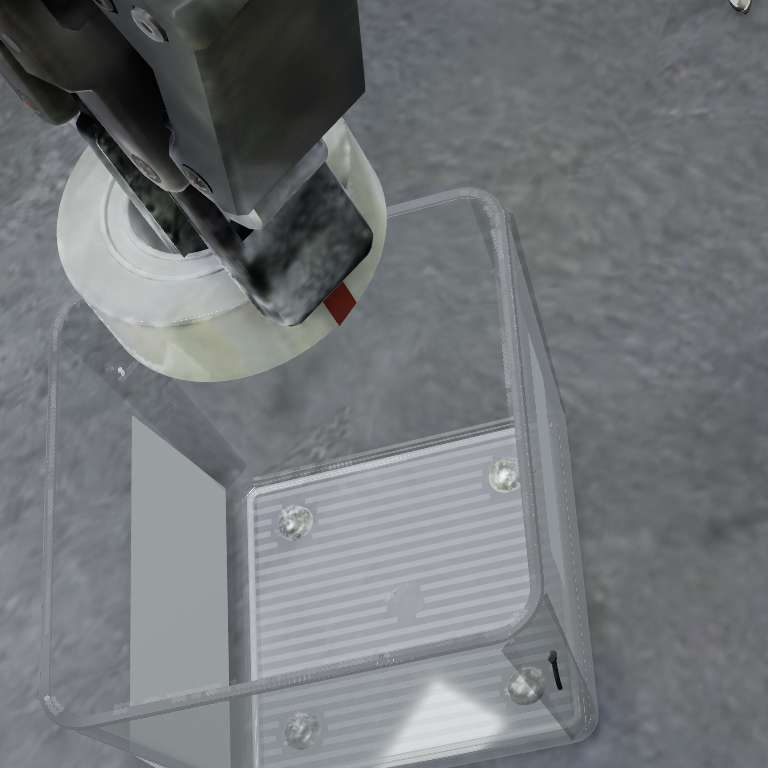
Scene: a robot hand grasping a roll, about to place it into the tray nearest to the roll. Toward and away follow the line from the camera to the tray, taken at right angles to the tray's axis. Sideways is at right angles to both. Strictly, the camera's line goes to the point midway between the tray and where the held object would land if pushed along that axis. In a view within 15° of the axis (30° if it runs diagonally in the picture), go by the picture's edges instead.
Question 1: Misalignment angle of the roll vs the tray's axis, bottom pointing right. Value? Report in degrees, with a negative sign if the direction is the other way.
-1.2
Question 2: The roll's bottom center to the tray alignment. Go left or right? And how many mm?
left, 18.2 mm
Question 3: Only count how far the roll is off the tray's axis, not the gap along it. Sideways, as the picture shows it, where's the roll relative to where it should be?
Too far right
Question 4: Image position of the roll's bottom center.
[244, 252]
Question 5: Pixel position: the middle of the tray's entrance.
[274, 448]
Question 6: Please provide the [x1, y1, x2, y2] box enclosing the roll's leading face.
[105, 126, 388, 383]
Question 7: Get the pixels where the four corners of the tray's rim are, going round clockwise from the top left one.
[59, 303], [488, 188], [531, 621], [48, 723]
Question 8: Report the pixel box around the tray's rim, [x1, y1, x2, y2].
[48, 188, 531, 723]
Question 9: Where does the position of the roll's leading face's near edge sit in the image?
[322, 345]
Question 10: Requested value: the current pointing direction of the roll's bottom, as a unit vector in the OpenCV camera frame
[0.34, 0.50, 0.79]
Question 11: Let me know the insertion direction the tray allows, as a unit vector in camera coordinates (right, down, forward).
[0.35, 0.48, 0.80]
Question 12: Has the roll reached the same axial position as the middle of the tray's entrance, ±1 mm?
no
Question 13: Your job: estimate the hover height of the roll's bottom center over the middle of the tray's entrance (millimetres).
54.5 mm
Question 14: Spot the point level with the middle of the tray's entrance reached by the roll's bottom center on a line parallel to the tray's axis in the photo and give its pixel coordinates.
[357, 401]
